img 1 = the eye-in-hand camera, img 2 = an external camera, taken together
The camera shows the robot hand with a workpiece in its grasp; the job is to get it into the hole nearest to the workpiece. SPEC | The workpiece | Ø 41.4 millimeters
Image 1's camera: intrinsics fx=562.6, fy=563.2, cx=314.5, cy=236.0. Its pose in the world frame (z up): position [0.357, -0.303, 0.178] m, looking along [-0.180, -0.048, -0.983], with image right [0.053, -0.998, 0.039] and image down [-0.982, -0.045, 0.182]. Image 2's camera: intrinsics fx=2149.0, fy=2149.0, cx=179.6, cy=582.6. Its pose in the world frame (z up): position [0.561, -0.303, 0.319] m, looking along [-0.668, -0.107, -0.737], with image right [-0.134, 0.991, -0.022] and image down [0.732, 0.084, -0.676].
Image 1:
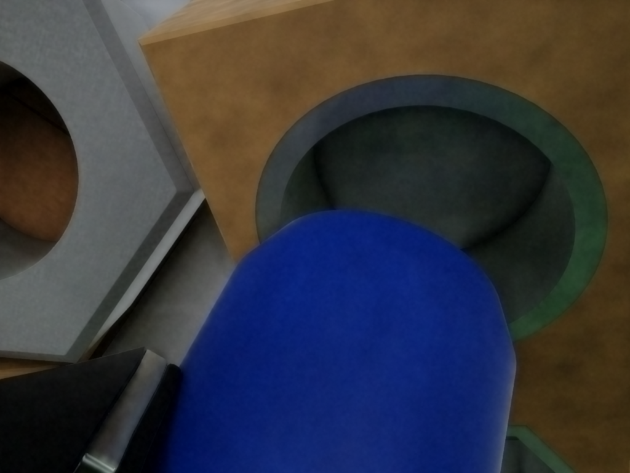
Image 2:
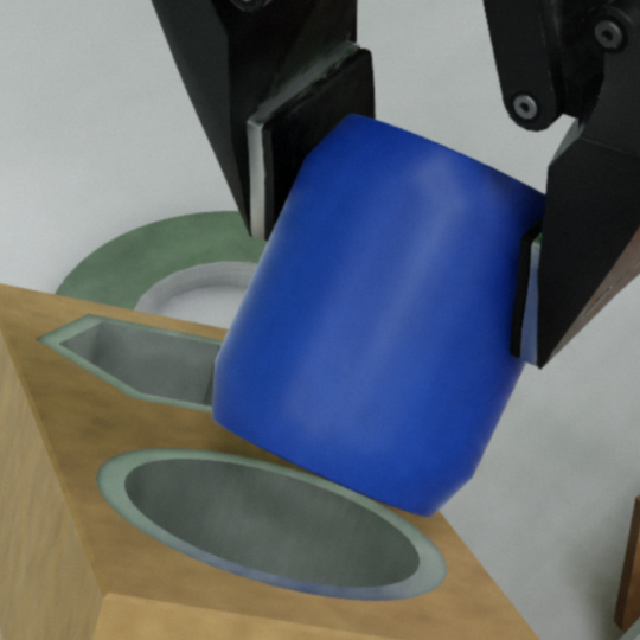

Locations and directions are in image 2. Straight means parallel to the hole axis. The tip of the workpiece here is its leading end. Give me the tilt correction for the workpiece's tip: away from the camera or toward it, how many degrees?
Away from the camera, 13°
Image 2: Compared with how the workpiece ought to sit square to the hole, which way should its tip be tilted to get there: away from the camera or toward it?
Away from the camera
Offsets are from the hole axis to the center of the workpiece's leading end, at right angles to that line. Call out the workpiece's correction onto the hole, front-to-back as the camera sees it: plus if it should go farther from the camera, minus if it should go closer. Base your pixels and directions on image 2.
-5.1 mm
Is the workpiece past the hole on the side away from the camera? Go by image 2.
Yes
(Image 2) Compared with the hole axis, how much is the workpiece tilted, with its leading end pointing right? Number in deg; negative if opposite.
-8
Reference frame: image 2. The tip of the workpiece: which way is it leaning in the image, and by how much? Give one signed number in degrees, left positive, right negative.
8°
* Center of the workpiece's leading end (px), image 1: [379, 293]
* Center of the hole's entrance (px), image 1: [419, 240]
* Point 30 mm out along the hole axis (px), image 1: [403, 396]
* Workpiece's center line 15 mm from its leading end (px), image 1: [348, 380]
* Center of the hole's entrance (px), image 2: [272, 519]
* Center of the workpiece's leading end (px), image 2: [321, 467]
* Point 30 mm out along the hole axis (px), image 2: [329, 327]
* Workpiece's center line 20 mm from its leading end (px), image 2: [378, 343]
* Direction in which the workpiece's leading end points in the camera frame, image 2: [-0.41, 0.90, 0.14]
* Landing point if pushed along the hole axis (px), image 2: [305, 517]
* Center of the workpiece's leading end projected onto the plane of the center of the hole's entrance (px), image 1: [384, 259]
